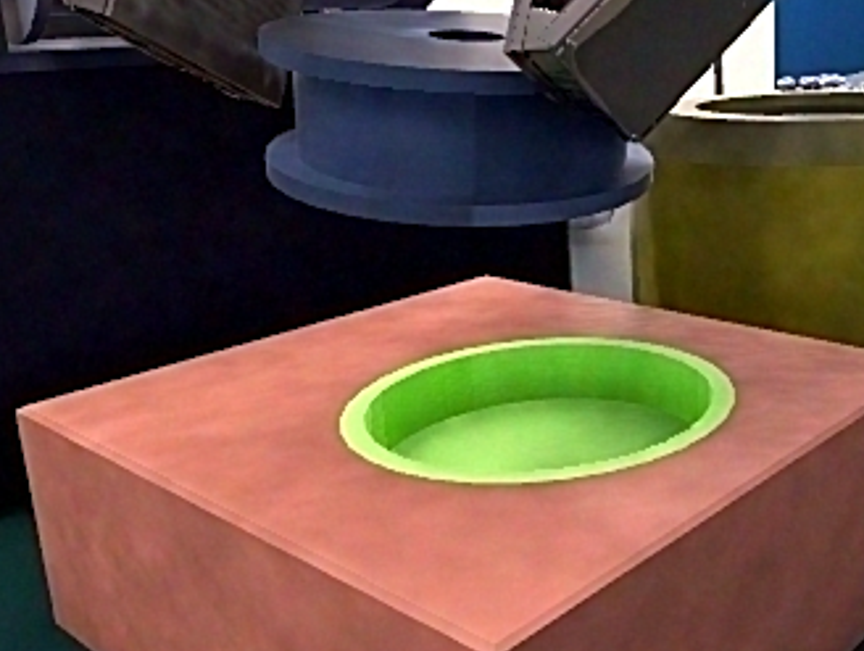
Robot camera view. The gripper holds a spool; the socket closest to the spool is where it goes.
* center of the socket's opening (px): (541, 397)
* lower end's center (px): (466, 167)
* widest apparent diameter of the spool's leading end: 384 px
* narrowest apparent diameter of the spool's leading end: 101 px
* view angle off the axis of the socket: 69 degrees
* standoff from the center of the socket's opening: 31 mm
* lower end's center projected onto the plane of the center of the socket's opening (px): (487, 433)
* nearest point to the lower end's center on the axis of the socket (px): (526, 152)

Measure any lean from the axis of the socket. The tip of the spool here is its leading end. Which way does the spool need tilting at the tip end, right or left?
Right

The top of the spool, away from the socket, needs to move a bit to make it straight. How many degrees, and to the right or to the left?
5° to the left

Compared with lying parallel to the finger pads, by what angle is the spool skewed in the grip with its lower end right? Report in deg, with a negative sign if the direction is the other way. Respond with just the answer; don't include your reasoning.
-2

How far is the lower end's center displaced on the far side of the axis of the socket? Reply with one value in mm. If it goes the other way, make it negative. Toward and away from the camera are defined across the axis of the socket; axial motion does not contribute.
-10

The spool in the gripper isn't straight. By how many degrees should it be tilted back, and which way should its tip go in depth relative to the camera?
7°, tip toward the camera
